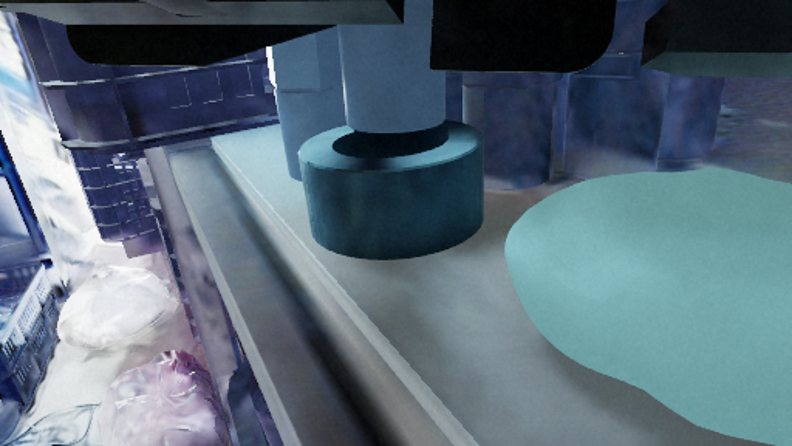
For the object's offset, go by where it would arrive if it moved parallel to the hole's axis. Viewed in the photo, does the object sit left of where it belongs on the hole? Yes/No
No
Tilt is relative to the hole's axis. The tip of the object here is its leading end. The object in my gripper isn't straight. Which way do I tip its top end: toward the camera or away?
Toward the camera.
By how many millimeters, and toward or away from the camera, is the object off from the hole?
14.4 mm away from the camera.
